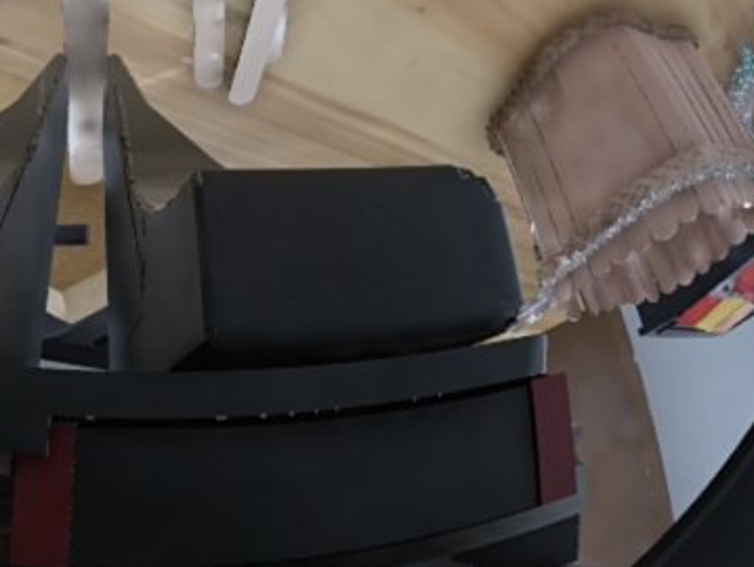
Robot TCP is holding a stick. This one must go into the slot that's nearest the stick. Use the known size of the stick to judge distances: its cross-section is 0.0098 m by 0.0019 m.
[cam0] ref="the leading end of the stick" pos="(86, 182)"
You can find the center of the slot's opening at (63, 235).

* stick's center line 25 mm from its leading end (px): (86, 145)
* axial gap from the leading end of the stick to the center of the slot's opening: 17.5 mm
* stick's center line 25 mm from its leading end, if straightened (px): (79, 136)
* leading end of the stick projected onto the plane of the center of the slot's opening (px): (90, 209)
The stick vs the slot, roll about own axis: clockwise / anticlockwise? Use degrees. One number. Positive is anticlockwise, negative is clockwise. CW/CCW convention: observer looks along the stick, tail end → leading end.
6
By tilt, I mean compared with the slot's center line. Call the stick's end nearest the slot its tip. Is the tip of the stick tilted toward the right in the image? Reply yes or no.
no
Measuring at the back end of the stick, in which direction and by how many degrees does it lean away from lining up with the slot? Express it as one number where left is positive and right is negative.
-3°
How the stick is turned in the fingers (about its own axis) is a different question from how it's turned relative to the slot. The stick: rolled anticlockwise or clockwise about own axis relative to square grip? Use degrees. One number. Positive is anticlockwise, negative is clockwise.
8
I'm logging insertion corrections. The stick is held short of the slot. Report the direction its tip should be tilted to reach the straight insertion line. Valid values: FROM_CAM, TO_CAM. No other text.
TO_CAM
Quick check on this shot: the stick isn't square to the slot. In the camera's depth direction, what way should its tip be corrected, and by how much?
Toward the camera, 8°
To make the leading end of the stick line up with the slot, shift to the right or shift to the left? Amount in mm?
10.5 mm left
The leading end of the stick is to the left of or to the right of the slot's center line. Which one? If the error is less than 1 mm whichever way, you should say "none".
right
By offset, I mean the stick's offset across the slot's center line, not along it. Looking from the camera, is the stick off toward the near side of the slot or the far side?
Far side
